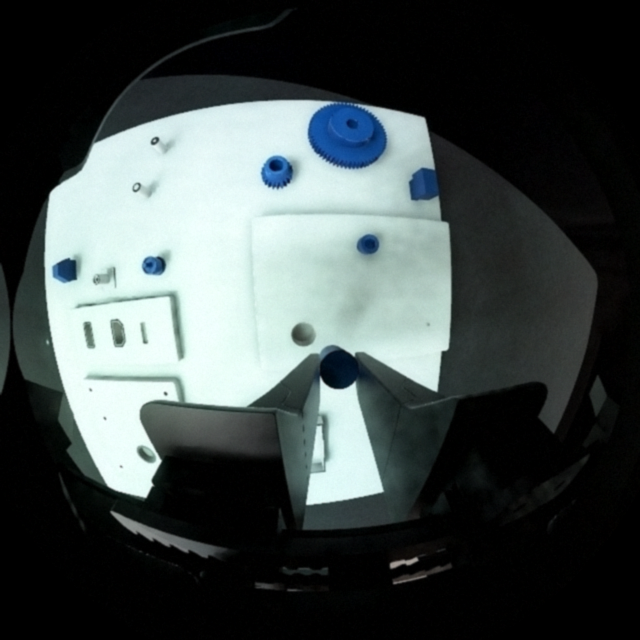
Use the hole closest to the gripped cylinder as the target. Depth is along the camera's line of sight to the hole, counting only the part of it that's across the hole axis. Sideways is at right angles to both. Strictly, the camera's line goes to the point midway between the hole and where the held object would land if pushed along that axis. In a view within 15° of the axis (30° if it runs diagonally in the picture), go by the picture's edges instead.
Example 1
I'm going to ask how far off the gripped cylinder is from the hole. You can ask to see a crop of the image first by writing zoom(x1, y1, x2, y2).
zoom(250, 260, 400, 410)
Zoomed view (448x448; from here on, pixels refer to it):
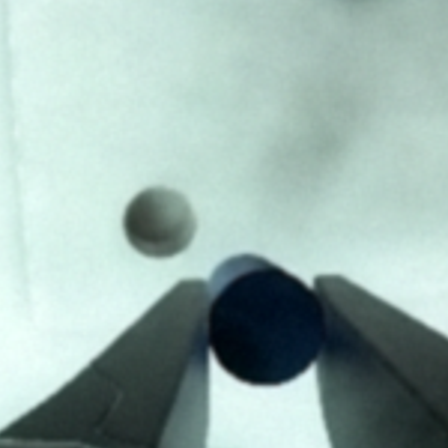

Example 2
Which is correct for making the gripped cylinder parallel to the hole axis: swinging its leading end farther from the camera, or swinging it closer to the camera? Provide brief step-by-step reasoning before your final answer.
If it were straight, the gripped cylinder would be seen about 21° from end-on
It's seen about 7° from end-on
Its back end leans 21 - 7 = 14° closer to the camera, so its leading end points farther from the camera
=> closer

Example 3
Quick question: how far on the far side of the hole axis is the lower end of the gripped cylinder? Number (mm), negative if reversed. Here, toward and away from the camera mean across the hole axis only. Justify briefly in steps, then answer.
Leading end at (245, 293), hole at (160, 222)
Gap along the axis ≈ 25.4 mm
Pushed straight in, it lands at (225, 260)
Its miss has a component of 62.0 px farther from the camera
Scale that way ≈ 4.19 px/mm
Offset = 62.0 / 4.19 = 14.8 mm
=> 14.8

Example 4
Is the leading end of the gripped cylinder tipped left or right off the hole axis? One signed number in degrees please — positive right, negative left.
1

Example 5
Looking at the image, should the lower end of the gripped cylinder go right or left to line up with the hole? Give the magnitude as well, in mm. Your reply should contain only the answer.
left, 9.6 mm
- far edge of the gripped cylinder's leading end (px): (262, 329)
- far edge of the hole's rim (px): (176, 254)
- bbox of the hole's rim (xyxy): [123, 186, 197, 258]
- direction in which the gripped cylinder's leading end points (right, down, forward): [-0.01, 0.06, 1.00]
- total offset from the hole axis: 17.6 mm
